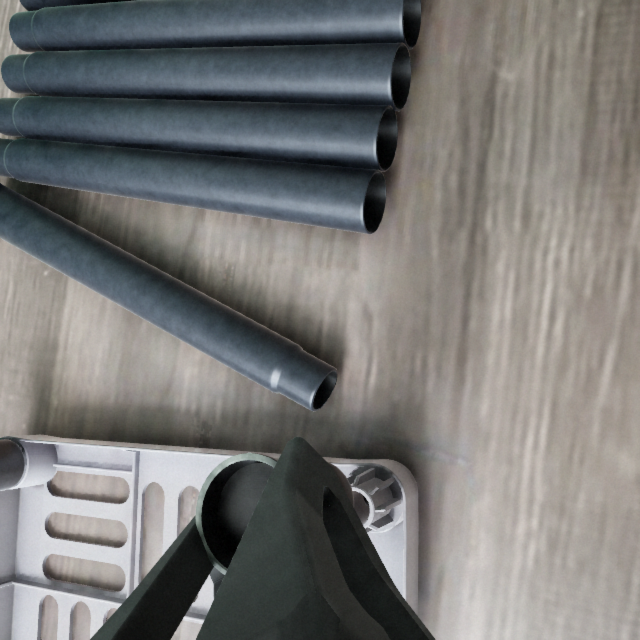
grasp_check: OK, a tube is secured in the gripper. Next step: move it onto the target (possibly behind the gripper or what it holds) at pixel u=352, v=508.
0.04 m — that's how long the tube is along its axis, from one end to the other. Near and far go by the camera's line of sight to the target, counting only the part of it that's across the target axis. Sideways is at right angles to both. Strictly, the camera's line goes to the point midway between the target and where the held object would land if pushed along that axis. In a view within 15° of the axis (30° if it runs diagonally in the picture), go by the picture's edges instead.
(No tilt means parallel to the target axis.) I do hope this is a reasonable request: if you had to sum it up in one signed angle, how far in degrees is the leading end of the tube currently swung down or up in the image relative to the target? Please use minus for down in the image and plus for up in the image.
-5°
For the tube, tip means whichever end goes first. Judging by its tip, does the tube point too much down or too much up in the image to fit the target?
down
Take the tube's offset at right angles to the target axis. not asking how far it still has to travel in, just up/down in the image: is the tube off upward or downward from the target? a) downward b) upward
b
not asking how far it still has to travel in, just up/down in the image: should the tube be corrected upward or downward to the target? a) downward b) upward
a
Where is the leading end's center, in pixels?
[317, 500]
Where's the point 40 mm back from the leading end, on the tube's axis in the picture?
[247, 517]
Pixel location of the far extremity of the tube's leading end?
[285, 518]
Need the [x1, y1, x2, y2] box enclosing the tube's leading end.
[281, 459, 355, 543]
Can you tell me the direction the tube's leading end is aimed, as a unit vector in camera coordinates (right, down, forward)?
[0.38, 0.18, 0.91]
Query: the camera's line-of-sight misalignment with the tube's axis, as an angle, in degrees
23°
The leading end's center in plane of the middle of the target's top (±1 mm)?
no
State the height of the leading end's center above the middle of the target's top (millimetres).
29.5 mm
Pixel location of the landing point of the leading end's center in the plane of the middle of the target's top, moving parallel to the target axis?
[352, 484]
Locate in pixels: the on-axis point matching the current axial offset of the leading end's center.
[317, 529]
